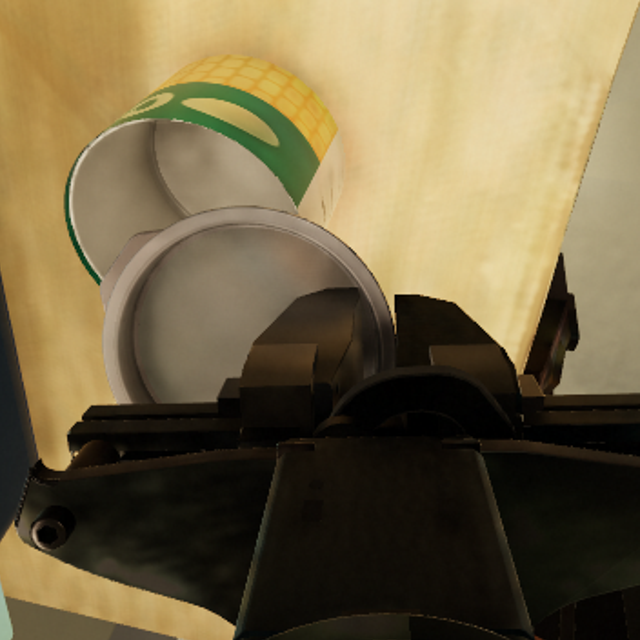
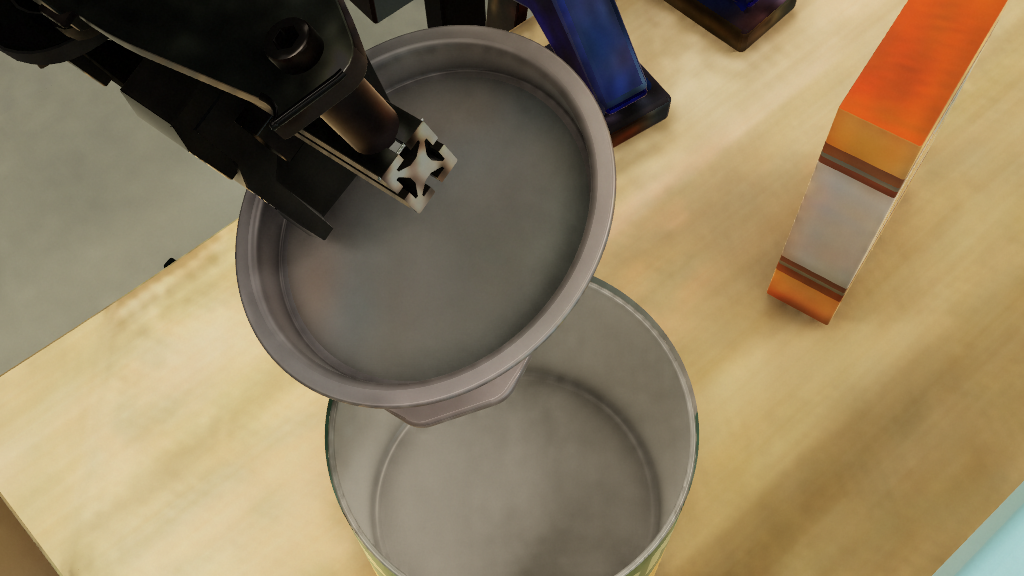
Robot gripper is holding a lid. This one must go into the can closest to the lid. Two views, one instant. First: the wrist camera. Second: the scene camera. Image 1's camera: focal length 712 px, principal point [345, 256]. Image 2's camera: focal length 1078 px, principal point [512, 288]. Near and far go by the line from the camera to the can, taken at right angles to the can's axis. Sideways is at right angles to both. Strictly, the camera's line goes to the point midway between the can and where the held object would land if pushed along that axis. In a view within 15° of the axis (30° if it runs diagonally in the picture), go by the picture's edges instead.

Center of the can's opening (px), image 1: [186, 235]
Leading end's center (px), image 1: [255, 340]
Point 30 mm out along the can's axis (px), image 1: [136, 302]
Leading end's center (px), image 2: [435, 226]
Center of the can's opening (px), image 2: [511, 425]
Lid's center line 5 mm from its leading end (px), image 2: [423, 214]
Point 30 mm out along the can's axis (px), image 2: [508, 354]
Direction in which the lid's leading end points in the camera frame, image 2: [0.33, 0.33, 0.89]
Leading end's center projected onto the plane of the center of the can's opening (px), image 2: [446, 299]
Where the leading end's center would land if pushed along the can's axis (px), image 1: [285, 277]
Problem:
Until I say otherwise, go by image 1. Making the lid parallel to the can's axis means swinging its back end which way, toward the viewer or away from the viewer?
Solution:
Away
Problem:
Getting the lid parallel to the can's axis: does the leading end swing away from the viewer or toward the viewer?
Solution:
Toward
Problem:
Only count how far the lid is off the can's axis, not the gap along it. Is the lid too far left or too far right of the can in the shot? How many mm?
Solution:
Right, 27 mm
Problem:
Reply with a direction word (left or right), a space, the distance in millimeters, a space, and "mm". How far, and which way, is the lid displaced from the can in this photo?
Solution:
right 27 mm
